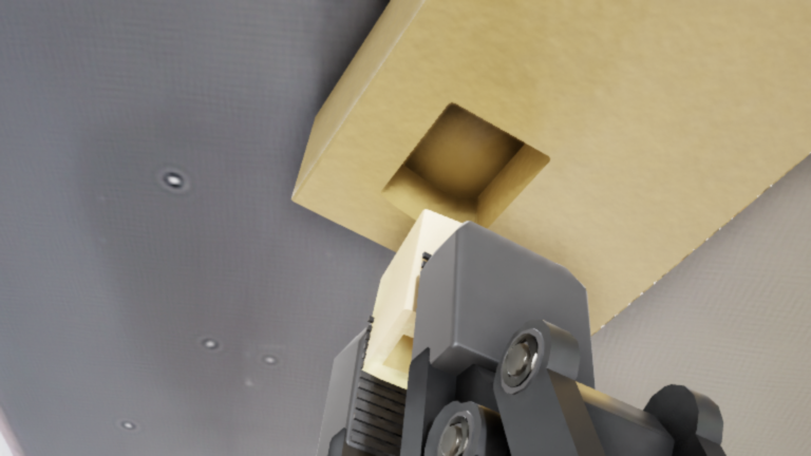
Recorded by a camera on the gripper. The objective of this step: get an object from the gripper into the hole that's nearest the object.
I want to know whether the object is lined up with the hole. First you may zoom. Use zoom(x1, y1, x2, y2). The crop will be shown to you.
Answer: zoom(230, 0, 610, 380)
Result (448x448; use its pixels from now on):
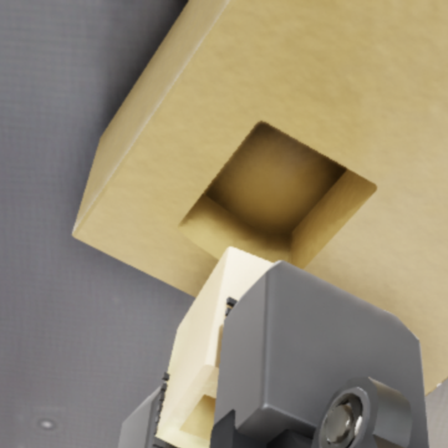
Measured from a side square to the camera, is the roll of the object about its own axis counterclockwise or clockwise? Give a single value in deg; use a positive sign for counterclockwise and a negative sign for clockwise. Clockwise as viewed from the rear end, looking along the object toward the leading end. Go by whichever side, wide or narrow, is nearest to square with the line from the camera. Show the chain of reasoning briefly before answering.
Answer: Across its leading end, its midline runs from [200, 291] to [308, 333]
Square to the camera, that would run from [196, 303] to [314, 322]
So it's rolled about 18° clockwise
=> -18
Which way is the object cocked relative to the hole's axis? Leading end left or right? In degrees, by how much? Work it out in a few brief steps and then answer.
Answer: Leading end at [255, 312]
10 mm back along its center line: [243, 384]
If it were straight, that would be at [249, 380]
The difference has a component of 6.3 px left
At about 9.67 px/mm, that's 6.3 / 9.67 = 0.7 mm
Its rear end leans asin(0.7 / 10) = 4° that way, so its leading end points right
=> Right, 4°
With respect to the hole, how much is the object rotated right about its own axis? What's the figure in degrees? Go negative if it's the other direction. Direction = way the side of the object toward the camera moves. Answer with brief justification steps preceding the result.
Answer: Across its leading end, its midline runs from [200, 291] to [308, 333]
Matched to the hole, that would run from [204, 286] to [304, 338]
So it's rolled about 8° left
=> -8
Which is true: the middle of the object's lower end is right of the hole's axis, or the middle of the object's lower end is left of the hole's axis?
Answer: Left
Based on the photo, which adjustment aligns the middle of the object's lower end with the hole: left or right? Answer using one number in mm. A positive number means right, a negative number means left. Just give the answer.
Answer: +1.0
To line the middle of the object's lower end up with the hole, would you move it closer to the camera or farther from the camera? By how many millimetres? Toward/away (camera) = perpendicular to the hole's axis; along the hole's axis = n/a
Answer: Closer, 8.6 mm
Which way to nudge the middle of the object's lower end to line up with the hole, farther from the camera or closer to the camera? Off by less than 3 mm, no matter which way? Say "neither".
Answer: Closer
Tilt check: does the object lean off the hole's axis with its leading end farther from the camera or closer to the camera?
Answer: Closer
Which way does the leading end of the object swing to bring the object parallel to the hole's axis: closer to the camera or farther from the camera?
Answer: Farther
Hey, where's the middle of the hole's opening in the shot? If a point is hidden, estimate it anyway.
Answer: [271, 212]
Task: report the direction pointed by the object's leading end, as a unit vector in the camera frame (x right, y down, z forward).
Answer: [0.15, -0.71, 0.69]
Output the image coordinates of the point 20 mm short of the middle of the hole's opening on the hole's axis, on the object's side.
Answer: [262, 342]
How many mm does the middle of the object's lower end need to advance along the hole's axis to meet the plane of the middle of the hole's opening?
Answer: 7.1 mm
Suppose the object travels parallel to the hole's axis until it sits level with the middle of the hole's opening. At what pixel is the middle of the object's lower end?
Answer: [258, 270]
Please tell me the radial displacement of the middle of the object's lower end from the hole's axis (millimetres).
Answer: 8.7 mm
